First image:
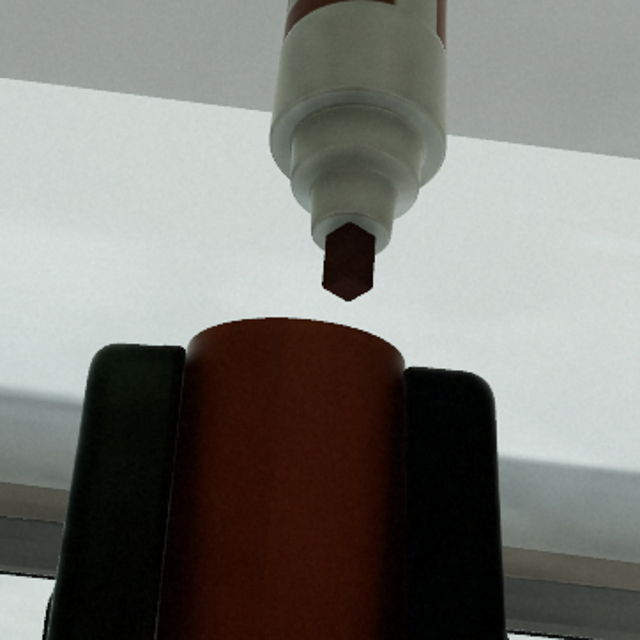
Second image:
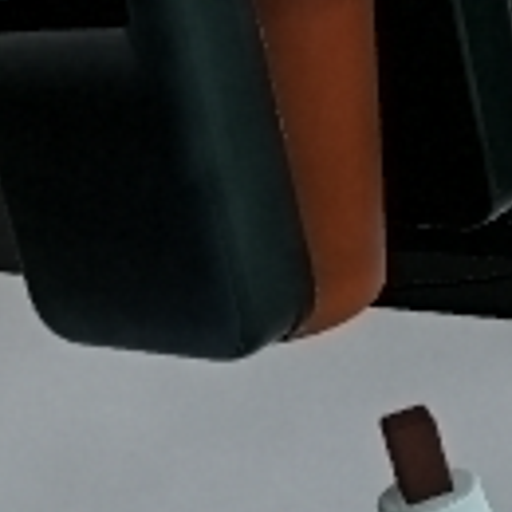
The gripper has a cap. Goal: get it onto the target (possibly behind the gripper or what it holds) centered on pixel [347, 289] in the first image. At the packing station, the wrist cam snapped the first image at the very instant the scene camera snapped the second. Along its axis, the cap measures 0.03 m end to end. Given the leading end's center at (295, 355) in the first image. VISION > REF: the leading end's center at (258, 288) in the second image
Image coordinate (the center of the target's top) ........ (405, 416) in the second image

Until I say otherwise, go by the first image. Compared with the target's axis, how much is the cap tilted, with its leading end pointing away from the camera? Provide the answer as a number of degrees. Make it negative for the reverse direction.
-13

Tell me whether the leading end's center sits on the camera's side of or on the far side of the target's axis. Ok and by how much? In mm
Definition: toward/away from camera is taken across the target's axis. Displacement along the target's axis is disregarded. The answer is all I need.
camera's side, 6.7 mm

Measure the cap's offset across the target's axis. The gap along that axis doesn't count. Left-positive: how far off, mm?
4.0 mm

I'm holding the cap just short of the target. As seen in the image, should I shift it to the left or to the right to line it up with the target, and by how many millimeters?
To the right, 4.0 mm

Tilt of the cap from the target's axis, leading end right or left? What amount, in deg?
left, 1°
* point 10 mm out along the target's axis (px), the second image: (369, 290)
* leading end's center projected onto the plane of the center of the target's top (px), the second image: (303, 436)
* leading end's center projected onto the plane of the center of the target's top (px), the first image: (306, 241)

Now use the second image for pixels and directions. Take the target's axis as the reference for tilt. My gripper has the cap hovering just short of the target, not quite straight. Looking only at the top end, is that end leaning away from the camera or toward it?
Toward the camera.

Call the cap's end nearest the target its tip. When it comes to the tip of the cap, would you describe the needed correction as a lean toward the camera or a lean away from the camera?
Toward

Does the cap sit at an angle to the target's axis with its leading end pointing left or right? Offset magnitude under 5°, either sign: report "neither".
left
